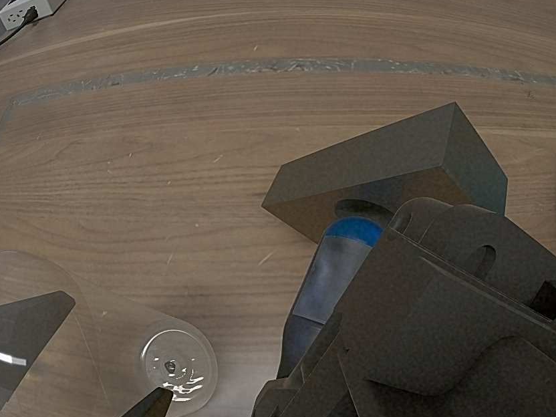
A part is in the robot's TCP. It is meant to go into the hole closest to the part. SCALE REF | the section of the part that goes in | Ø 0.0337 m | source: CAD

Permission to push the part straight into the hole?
Yes. It's lined up and straight, so slide it straight in.
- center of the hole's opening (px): [368, 219]
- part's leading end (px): [366, 223]
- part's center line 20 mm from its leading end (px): [352, 261]
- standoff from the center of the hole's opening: 2.1 mm
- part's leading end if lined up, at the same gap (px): [367, 223]
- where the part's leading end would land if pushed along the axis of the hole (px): [367, 219]
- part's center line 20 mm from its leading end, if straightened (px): [353, 262]
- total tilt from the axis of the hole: 1.3°
